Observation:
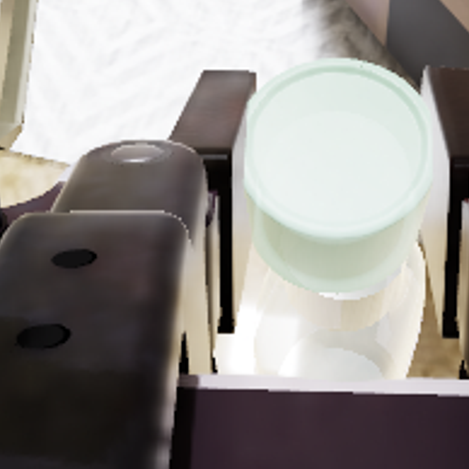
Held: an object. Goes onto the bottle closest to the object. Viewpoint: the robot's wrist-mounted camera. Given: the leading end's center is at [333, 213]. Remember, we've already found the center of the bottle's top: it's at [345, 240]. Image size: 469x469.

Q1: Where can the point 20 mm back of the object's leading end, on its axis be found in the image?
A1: [336, 144]
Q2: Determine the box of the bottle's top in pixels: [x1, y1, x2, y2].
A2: [280, 184, 410, 300]
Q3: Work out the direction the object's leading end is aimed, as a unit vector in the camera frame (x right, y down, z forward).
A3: [0.04, 0.40, 0.92]
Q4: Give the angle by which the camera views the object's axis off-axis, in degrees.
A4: 24°
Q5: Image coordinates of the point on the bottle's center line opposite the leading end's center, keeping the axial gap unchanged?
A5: [347, 215]
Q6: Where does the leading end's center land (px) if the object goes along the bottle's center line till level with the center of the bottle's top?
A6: [331, 238]
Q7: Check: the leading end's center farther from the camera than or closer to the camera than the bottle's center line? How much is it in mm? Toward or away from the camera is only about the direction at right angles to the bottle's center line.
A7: Farther, 0.2 mm
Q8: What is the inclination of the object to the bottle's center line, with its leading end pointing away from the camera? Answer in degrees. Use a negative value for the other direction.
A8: 4
